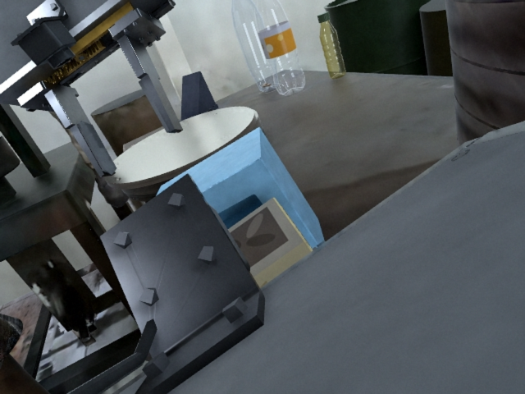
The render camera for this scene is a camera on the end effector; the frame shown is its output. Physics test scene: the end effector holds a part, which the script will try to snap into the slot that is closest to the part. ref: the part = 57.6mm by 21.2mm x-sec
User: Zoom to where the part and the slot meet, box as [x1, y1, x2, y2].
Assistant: [120, 90, 360, 330]
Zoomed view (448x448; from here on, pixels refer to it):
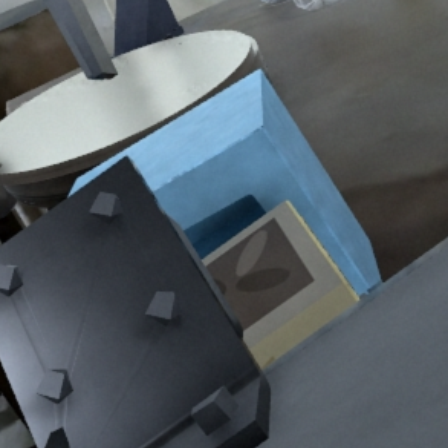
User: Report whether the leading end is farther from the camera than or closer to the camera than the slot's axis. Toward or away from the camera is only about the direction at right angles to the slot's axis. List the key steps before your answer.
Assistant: Leading end at (232, 270), slot at (198, 256)
Gap along the axis ≈ 18.9 mm
Pushed straight in, it lands at (233, 240)
Its miss has a component of 18.7 px closer to the camera
Scale that way ≈ 2.36 px/mm
Offset = 18.7 / 2.36 = 7.9 mm
So: closer
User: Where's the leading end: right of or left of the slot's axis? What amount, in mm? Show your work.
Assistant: Leading end at (232, 270), slot at (198, 256)
Gap along the axis ≈ 18.9 mm
Pushed straight in, it lands at (233, 240)
Its miss has a component of 33.7 px right
Scale that way ≈ 2.79 px/mm
Offset = 33.7 / 2.79 = 12.1 mm
So: right, 12.1 mm
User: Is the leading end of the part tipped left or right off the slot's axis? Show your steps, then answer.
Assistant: Leading end at (232, 270)
30 mm back along its center line: (254, 319)
If it were straight, that would be at (230, 327)
The difference has a component of 23.3 px right
At about 3.38 px/mm, that's 23.3 / 3.38 = 6.9 mm
Its back end leans asin(6.9 / 30) = 13° that way, so its leading end points left
So: left
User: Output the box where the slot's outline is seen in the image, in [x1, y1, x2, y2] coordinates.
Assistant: [111, 192, 287, 314]
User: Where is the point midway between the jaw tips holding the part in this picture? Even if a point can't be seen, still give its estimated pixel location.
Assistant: (283, 387)
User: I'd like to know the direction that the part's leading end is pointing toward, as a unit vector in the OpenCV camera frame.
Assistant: [-0.26, -0.40, 0.88]
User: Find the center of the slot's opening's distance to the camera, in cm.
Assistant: 25.4 cm
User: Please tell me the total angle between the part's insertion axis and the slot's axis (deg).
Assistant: 14°
